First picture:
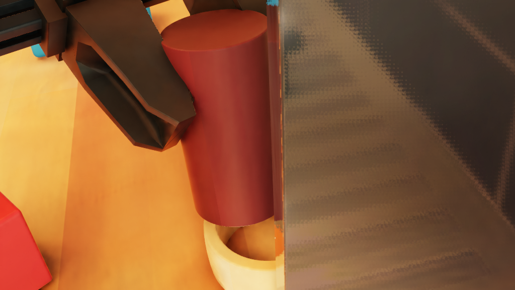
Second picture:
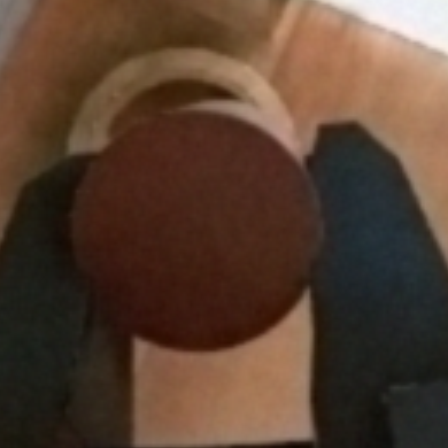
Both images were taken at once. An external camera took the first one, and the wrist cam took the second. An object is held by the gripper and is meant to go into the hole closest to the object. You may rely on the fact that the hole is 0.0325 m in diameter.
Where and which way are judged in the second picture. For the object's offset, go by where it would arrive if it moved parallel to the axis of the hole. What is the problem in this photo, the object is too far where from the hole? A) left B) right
B
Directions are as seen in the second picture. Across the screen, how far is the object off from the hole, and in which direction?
6.8 mm to the right
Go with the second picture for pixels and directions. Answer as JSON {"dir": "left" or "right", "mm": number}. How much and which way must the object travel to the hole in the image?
{"dir": "left", "mm": 6.8}
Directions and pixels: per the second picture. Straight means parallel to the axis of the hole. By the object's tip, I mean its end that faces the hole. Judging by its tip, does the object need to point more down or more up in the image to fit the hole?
down
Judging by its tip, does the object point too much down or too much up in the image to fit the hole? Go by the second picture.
up
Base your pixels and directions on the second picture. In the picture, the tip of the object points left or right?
right
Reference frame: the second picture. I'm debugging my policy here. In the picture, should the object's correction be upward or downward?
Upward
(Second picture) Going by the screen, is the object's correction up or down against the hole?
The correction is up on the screen.
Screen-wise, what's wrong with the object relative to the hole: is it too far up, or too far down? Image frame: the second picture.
It's too far down on the screen.
